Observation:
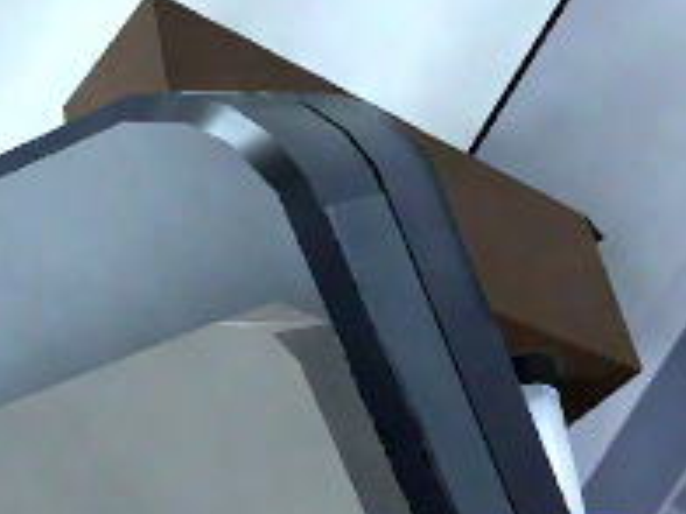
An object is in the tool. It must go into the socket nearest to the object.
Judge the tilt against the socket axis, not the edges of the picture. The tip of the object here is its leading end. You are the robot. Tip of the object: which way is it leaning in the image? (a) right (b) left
a
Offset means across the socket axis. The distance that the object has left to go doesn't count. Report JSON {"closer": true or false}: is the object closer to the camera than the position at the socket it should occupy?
{"closer": false}
